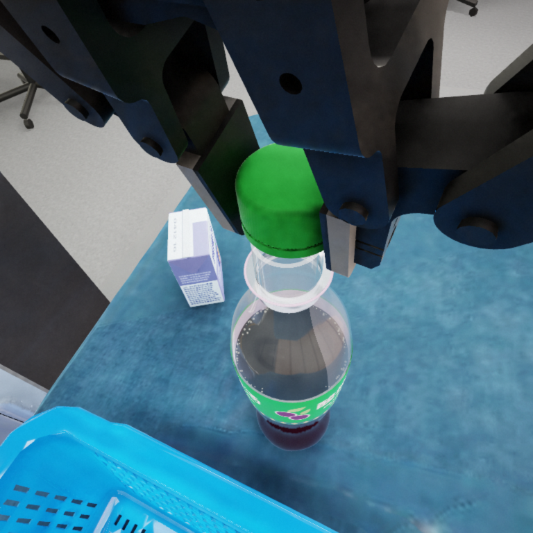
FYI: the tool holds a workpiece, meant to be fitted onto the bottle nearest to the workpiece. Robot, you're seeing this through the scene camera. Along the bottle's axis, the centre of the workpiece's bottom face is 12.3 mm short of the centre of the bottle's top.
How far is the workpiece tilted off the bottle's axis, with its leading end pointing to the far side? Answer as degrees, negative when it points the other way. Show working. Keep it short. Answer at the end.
If it were straight, the workpiece would be seen about 45° from end-on
It's seen about 42° from end-on
Its rear end leans 45 - 42 = 3° to the near side, so its leading end points to the far side
Answer: 3

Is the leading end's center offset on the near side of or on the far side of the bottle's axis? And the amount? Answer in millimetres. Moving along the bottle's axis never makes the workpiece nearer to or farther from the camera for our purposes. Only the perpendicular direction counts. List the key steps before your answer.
Leading end at (292, 217), bottle at (287, 237)
Gap along the axis ≈ 12.3 mm
Pushed straight on, it lands at (292, 243)
Its miss has a component of 6.4 px to the near side
Scale that way ≈ 2.31 px/mm
Offset = 6.4 / 2.31 = 2.8 mm
Answer: 2.8 mm to the near side

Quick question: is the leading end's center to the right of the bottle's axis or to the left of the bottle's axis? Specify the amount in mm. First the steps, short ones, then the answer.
Leading end at (292, 217), bottle at (287, 237)
Gap along the axis ≈ 12.3 mm
Pushed straight on, it lands at (292, 243)
Its miss has a component of 5.3 px right
Scale that way ≈ 3.05 px/mm
Offset = 5.3 / 3.05 = 1.7 mm
Answer: 1.7 mm right
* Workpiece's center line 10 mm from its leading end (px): (291, 192)
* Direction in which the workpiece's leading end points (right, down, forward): [0.09, 0.56, 0.82]
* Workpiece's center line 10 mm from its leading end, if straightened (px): (292, 191)
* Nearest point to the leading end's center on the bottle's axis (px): (286, 210)
